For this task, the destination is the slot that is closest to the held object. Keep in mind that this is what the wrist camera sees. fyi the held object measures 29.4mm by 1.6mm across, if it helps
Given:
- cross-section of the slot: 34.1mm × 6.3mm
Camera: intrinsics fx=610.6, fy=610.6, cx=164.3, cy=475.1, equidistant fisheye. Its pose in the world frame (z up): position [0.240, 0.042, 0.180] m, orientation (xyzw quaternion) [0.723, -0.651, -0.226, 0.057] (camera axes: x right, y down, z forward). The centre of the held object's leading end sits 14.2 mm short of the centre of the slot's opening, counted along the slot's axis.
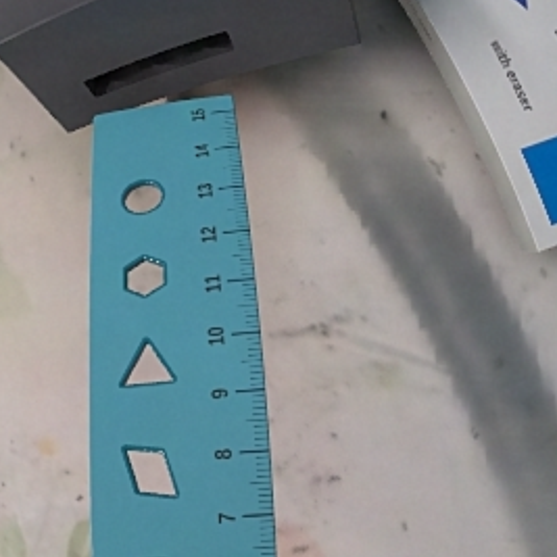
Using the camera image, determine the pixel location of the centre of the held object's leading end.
(162, 105)
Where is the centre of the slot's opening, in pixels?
(157, 64)
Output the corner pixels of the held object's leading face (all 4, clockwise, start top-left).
(93, 115), (232, 93), (233, 99), (95, 119)
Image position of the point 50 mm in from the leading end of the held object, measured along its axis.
(172, 315)
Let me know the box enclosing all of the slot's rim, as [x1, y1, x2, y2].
[82, 30, 235, 98]
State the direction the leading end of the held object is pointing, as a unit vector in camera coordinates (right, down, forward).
[-0.03, -0.98, 0.17]
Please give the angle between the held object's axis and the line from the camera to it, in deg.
45°
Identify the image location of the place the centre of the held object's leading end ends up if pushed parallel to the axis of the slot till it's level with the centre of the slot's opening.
(156, 64)
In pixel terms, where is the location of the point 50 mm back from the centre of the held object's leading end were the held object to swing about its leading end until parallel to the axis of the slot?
(190, 312)
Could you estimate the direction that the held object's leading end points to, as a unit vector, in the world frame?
[0.83, 0.21, -0.52]
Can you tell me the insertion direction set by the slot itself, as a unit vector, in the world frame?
[0.81, 0.27, -0.51]
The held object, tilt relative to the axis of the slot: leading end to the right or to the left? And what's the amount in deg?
right, 4°
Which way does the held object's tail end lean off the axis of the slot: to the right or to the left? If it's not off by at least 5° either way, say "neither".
neither
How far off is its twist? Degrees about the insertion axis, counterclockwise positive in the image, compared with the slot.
-11
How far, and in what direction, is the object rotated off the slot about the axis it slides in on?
11 degrees clockwise
